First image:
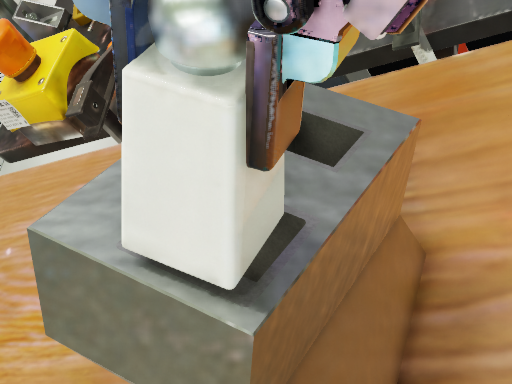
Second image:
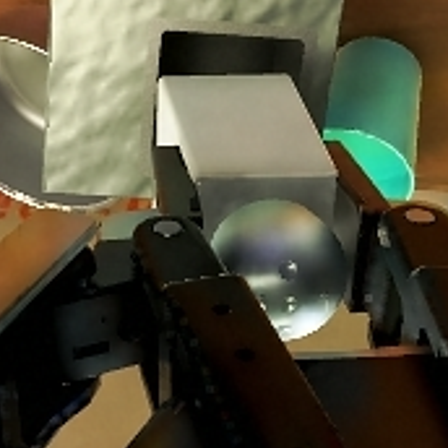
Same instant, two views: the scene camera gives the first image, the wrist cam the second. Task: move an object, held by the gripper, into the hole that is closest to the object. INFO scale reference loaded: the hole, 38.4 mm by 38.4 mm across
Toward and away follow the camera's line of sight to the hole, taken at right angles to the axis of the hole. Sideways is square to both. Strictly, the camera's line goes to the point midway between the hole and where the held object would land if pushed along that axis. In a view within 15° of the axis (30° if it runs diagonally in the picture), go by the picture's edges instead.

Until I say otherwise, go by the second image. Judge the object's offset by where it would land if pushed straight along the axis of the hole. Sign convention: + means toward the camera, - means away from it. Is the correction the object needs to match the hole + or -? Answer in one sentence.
The correction is +.
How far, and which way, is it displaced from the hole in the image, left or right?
4.5 mm left
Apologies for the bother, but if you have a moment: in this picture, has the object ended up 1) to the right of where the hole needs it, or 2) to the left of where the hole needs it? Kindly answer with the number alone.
2
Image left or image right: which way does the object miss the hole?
Image left
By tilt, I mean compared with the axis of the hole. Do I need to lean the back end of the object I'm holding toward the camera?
Yes.
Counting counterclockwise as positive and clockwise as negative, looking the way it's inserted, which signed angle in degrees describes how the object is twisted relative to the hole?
4.7°
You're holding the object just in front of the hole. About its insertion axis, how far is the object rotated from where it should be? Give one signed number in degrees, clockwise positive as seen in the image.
-4.7°
